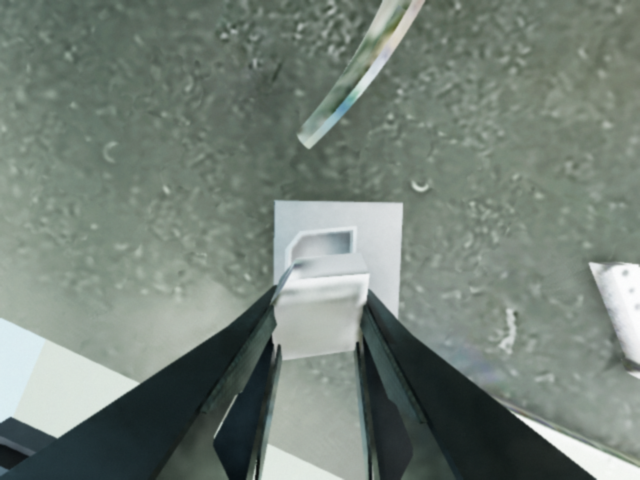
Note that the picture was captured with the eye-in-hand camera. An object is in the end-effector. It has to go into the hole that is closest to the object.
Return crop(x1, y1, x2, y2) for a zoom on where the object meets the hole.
crop(230, 200, 420, 390)
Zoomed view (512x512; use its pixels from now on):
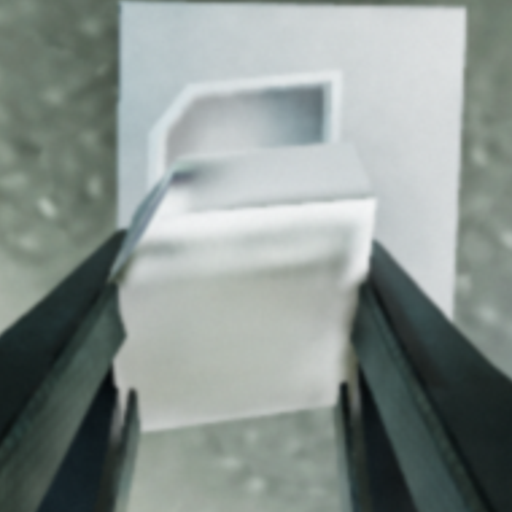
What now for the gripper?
Swing the object's rear end 12° toward the top of the picture, pivoting on its leading end. Shift the object 5.7 mm toward the top of the picture. Then slide it straight in.
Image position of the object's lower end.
(239, 257)
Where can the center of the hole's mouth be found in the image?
(242, 182)
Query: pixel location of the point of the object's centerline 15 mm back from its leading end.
(237, 314)
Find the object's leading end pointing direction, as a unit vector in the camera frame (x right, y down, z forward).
[0.02, -0.29, 0.96]
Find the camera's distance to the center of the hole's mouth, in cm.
13.4 cm
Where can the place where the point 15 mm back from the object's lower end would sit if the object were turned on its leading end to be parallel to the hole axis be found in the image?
(238, 291)
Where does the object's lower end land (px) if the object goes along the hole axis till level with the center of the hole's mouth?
(241, 209)
